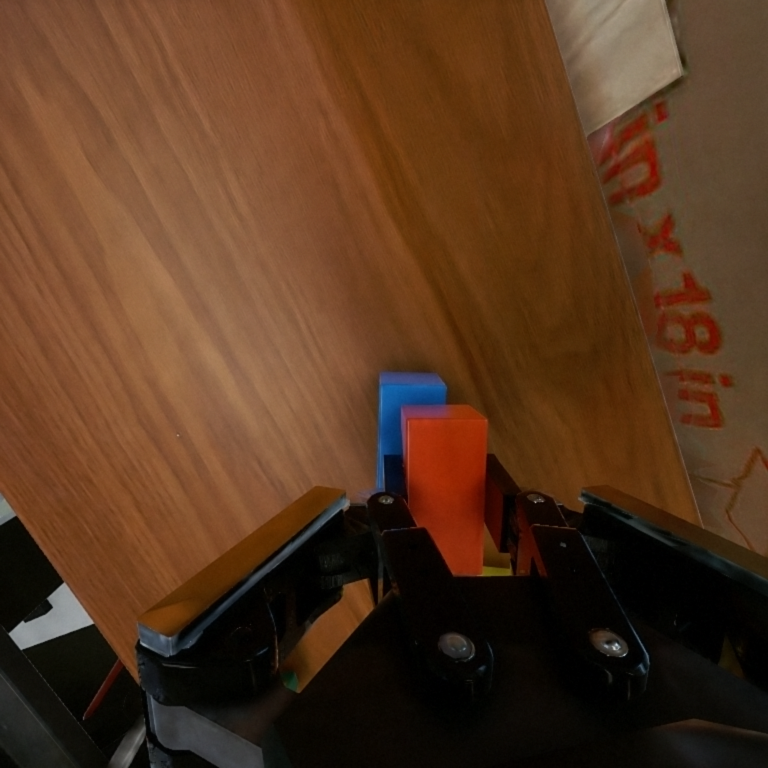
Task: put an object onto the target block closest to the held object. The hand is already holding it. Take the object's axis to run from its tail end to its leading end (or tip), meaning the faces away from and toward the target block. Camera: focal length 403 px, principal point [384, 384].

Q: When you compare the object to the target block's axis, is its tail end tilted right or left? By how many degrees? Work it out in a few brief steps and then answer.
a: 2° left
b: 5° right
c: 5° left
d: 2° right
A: Leading end at [434, 472]
20 mm back along its center line: [441, 489]
If it were straight, that would be at [440, 494]
The difference has a component of 1.7 px right
At about 2.6 px/mm, that's 1.7 / 2.6 = 0.7 mm
Its tail end leans asin(0.7 / 20) = 2° that way, so its leading end points left
Final answer: d

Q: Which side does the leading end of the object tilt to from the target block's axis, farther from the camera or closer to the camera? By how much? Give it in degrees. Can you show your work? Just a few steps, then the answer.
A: If it were straight, the object would be seen about 26° from end-on
It's seen about 21° from end-on
Its tail end leans 26 - 21 = 5° closer to the camera, so its leading end points farther from the camera
Final answer: farther, 5°

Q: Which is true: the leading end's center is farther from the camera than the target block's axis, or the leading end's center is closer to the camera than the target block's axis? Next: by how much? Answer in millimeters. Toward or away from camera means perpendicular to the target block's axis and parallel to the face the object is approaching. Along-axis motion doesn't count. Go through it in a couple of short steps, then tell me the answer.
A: Leading end at [434, 472], target block at [410, 451]
Gap along the axis ≈ 4.4 mm
Pushed straight on, it lands at [432, 468]
Its miss has a component of 21.3 px farther from the camera
Scale that way ≈ 2.1 px/mm
Offset = 21.3 / 2.1 = 10.1 mm
Final answer: farther, 10.1 mm

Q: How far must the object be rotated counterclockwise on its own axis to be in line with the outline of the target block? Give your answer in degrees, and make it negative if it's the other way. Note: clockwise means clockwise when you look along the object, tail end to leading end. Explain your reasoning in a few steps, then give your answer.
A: Across its leading end, its midline runs from [400, 472] to [467, 472]
Matched to the target block, that would run from [400, 471] to [467, 473]
So it's rolled about 2° counterclockwise
Final answer: -2

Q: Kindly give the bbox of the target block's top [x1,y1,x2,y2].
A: [375, 383, 447, 514]

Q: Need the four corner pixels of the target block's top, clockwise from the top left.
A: [379, 383], [447, 385], [439, 514], [375, 512]

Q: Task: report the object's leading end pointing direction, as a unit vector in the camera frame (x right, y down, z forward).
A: [-0.01, -0.12, 0.99]

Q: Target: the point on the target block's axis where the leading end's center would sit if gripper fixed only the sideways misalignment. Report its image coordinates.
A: [411, 455]
